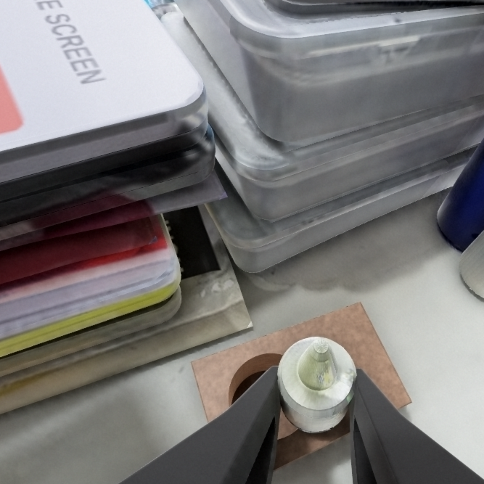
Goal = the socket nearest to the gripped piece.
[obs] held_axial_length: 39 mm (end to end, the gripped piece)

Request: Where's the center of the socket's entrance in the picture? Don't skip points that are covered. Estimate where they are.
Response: (270, 394)
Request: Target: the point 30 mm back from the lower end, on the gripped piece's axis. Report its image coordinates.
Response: (316, 359)
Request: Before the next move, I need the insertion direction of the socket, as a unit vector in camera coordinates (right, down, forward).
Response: [-0.19, 0.49, 0.85]
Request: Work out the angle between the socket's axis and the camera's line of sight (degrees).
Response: 11°
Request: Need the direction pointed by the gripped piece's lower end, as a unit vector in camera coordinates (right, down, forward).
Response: [-0.06, 0.59, 0.80]
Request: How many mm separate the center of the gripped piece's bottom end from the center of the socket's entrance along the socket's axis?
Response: Can't tell exactly from nearly end-on: roughly 1 to 15 mm. A side view would settle it.
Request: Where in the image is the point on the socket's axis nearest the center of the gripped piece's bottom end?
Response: (272, 389)
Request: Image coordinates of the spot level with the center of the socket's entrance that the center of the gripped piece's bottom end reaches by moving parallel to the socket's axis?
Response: (310, 400)
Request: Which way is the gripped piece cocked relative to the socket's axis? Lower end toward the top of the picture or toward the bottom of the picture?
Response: Down
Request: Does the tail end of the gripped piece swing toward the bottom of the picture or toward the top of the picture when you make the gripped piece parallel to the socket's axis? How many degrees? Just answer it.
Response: Down, 6°
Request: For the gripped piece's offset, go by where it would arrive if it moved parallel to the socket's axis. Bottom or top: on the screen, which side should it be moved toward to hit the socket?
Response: top
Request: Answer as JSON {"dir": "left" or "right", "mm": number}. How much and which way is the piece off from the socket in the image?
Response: {"dir": "right", "mm": 13.6}
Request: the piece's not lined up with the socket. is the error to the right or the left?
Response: to the right
